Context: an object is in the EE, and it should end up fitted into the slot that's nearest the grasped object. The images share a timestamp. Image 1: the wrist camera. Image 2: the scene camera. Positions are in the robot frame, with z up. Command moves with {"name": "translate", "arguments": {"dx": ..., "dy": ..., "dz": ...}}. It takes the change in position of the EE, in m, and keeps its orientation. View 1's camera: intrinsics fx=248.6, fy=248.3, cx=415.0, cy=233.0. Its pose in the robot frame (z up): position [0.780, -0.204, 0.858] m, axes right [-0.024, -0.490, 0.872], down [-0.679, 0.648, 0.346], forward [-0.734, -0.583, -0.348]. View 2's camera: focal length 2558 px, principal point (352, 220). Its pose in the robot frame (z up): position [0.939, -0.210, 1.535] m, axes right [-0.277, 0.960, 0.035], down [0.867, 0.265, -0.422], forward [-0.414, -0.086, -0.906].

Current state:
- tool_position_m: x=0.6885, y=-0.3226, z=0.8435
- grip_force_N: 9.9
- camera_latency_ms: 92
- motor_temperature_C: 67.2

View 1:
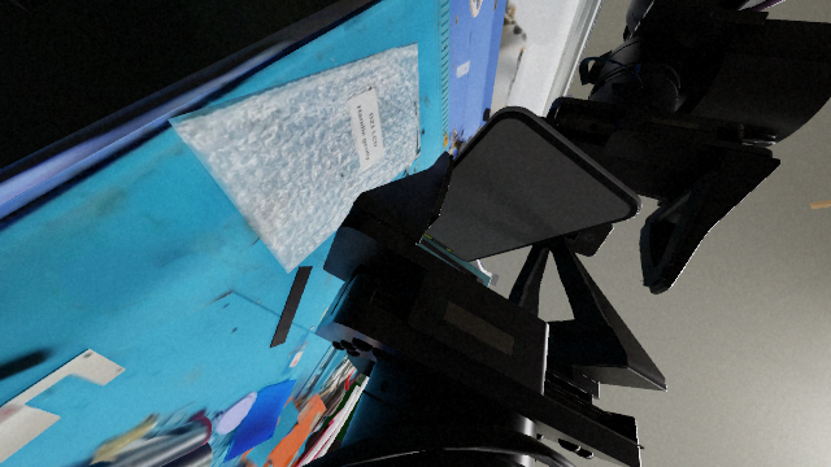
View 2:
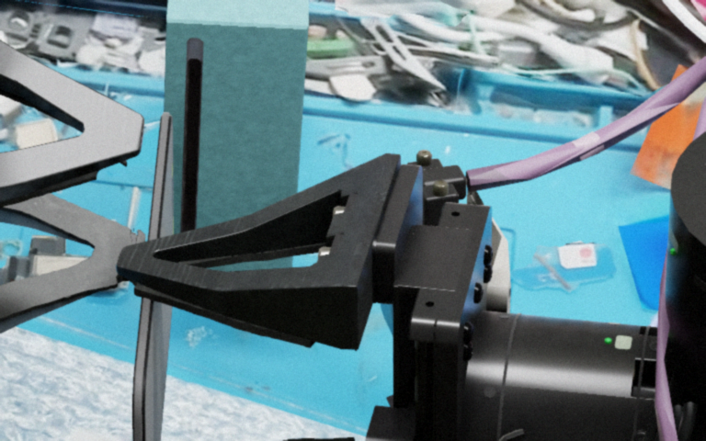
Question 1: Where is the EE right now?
x=0.6885, y=-0.3226, z=0.8435

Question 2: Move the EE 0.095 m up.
{"name": "translate", "arguments": {"dx": 0.0000, "dy": 0.0000, "dz": 0.0950}}
